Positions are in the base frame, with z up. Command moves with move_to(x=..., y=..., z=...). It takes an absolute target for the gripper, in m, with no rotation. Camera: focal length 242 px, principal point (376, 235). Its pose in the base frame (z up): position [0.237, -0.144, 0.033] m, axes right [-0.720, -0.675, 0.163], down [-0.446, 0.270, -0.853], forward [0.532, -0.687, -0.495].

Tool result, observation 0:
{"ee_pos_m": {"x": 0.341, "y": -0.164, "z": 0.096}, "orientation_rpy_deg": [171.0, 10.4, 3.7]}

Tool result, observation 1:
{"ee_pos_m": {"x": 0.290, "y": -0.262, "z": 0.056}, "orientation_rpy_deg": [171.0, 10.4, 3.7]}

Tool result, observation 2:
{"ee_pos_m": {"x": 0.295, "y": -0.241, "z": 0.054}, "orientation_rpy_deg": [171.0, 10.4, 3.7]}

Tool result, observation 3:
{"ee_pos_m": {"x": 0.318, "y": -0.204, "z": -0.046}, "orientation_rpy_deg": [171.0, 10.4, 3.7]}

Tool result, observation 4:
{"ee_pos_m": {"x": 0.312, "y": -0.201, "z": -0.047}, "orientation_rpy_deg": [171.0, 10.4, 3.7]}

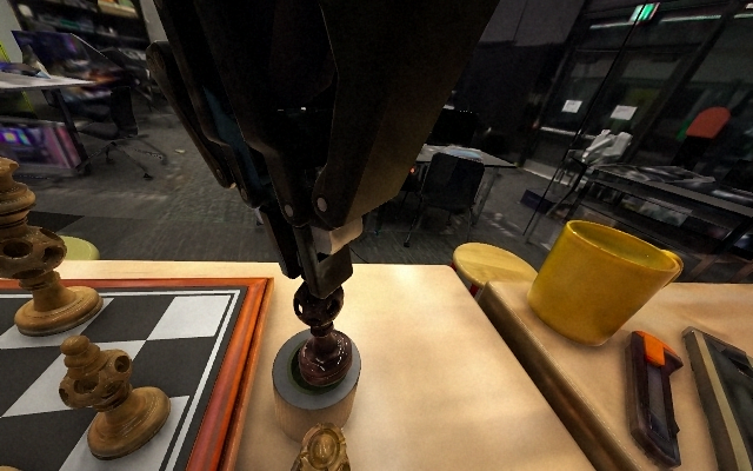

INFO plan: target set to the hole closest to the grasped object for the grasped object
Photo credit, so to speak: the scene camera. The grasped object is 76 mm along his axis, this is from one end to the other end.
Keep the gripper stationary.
move_to(x=0.312, y=-0.201, z=-0.047)
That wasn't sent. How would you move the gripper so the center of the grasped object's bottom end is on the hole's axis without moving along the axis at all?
move_to(x=0.317, y=-0.199, z=-0.047)
